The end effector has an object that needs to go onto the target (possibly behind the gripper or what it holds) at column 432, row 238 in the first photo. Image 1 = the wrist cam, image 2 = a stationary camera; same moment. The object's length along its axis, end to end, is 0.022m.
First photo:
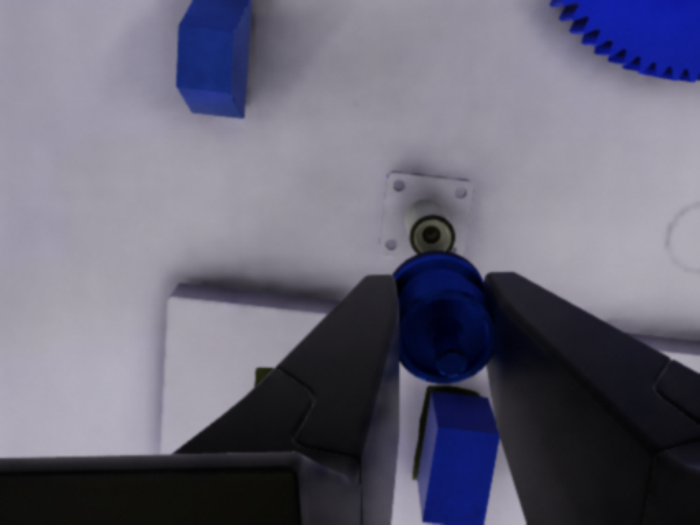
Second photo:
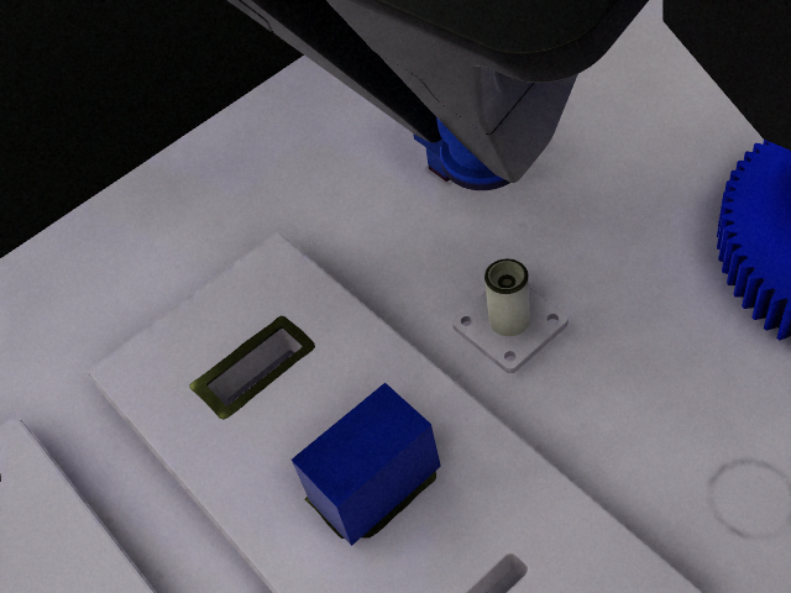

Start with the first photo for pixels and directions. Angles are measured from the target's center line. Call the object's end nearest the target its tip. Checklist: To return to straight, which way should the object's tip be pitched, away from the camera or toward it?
The tip should be pitched 3° away from the camera.

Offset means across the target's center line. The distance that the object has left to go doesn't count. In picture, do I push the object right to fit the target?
Yes

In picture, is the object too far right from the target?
No
